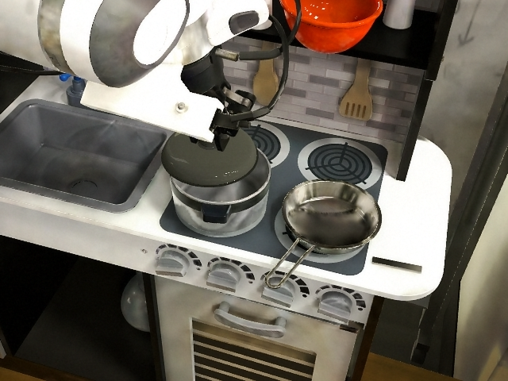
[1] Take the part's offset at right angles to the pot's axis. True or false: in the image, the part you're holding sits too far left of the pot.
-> True

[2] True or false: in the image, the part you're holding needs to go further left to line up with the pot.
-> False

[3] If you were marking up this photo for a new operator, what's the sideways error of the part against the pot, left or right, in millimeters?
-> Left, 12.9 mm

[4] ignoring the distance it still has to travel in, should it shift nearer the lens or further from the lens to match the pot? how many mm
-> nearer the lens, 20.9 mm
